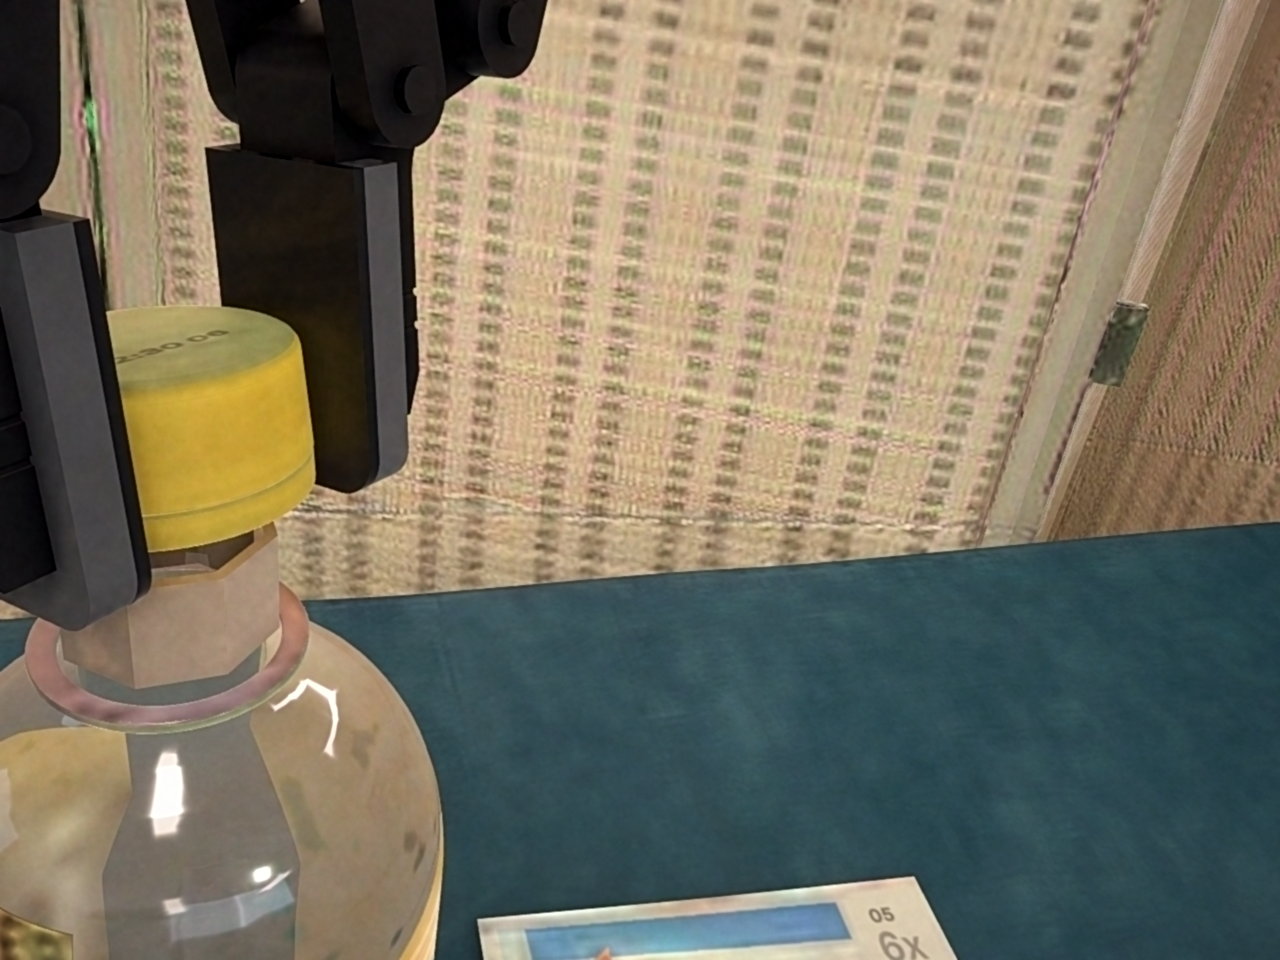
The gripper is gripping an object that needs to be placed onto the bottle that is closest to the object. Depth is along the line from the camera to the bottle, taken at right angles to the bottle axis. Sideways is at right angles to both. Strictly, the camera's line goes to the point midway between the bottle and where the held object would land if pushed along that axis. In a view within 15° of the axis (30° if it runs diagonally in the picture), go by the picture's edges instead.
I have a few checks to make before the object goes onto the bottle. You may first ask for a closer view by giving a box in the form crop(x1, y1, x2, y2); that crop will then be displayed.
crop(10, 250, 450, 690)
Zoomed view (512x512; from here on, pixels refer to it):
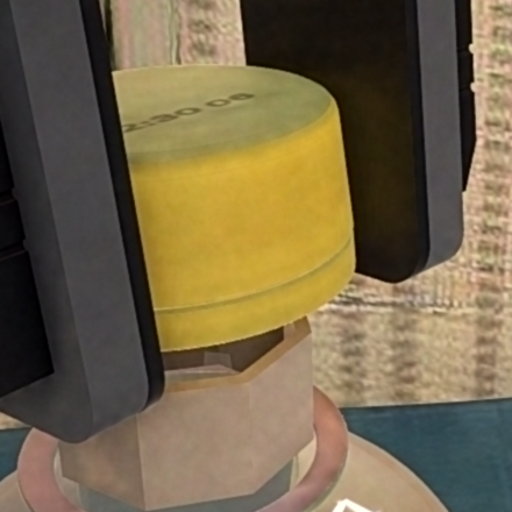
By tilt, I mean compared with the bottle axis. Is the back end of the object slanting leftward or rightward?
It slants leftward.
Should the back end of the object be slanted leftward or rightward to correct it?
It should be slanted rightward.
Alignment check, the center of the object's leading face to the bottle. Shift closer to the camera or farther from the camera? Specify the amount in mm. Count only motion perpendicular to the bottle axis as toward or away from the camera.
farther, 1.4 mm
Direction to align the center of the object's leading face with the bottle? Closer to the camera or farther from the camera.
farther
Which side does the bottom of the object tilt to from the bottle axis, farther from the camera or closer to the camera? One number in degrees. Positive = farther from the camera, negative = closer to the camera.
-9
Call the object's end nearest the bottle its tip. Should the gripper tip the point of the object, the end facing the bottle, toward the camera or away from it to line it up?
Away from it
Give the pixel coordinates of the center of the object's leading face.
(191, 280)
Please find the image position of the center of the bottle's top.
(179, 319)
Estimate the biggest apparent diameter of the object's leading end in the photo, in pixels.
346 px
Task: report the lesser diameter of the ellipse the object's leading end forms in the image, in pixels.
126 px
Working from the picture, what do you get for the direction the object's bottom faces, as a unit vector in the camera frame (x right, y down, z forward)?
[-0.02, 0.91, 0.40]
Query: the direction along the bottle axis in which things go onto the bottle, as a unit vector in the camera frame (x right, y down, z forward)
[-0.14, 0.85, 0.51]
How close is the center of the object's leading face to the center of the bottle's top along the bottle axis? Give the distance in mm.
5.2 mm
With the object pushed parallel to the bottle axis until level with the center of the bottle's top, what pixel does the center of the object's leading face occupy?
(194, 326)
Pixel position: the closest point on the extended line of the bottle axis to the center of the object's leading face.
(175, 273)
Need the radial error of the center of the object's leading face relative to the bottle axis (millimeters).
1.9 mm
